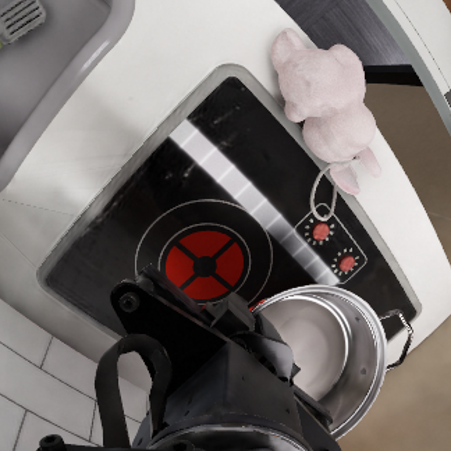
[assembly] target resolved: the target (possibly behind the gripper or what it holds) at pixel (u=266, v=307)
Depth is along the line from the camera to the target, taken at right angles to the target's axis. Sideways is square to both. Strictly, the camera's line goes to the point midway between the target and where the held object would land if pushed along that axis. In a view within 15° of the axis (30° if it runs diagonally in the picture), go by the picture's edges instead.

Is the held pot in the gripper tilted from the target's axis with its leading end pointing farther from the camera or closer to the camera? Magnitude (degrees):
Farther, 22°
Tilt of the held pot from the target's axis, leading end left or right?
Left
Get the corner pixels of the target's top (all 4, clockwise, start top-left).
[233, 70], [418, 313], [273, 422], [41, 282]
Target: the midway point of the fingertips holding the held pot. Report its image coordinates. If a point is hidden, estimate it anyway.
[241, 319]
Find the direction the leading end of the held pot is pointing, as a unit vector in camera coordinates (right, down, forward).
[-0.04, -0.02, 1.00]
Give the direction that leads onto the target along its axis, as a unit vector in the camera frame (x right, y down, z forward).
[-0.07, -0.42, 0.90]
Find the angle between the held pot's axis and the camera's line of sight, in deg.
29°
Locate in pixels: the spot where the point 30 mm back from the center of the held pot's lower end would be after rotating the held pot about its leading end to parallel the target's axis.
[304, 398]
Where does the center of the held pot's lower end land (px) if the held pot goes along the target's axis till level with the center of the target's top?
[266, 306]
